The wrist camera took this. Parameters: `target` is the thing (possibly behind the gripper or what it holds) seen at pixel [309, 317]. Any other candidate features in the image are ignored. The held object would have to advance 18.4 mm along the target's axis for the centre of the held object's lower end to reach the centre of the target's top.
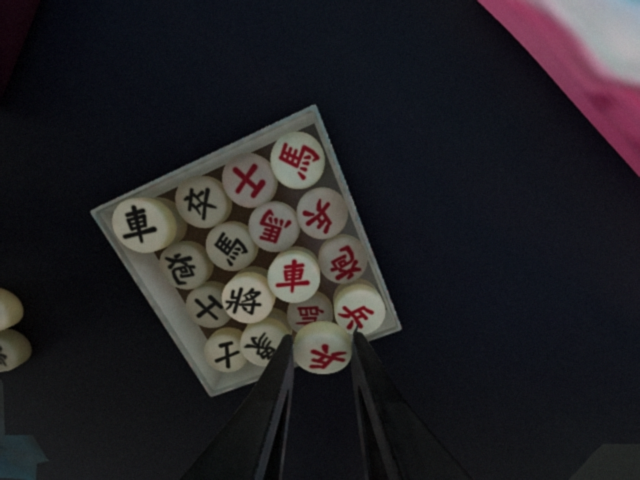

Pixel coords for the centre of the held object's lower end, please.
(322, 339)
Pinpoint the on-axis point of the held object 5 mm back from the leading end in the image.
(322, 348)
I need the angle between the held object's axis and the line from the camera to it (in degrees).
49
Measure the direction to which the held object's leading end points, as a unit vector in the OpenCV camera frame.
[0.02, -0.42, 0.91]
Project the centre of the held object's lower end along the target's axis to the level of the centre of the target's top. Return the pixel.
(322, 318)
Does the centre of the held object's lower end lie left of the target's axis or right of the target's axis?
Right
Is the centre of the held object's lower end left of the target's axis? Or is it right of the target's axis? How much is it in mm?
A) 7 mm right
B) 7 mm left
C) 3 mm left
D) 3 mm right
A
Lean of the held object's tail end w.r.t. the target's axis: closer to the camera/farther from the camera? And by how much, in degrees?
12° farther
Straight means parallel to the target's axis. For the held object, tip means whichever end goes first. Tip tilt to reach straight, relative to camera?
12° away from the camera.
